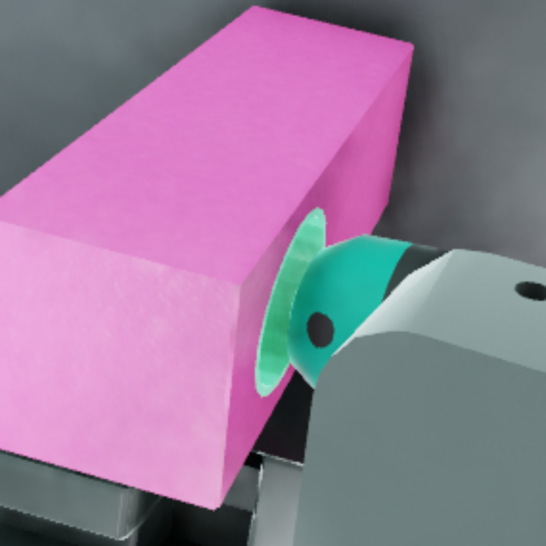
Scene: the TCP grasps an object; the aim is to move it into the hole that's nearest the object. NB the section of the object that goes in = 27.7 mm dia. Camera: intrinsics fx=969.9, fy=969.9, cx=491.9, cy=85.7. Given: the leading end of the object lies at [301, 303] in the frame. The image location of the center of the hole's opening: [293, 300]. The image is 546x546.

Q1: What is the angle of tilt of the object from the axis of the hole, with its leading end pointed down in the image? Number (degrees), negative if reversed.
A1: 1
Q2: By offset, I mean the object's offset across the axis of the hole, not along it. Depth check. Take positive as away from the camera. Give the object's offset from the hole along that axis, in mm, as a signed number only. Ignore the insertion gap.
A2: -2.5
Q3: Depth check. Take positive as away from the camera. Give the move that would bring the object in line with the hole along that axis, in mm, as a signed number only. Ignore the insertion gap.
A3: +2.5
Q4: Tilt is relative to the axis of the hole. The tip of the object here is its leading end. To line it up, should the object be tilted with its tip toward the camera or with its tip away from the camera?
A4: Tilt it 6° with its tip toward the camera.
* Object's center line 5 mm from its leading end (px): [329, 310]
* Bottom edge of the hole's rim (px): [266, 388]
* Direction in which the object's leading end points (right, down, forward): [-0.97, -0.19, 0.18]
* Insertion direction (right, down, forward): [-0.97, -0.23, 0.08]
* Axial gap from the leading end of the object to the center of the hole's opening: 2.1 mm
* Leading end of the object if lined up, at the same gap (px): [305, 303]
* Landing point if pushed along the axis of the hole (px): [289, 300]
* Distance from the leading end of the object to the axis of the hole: 2.5 mm
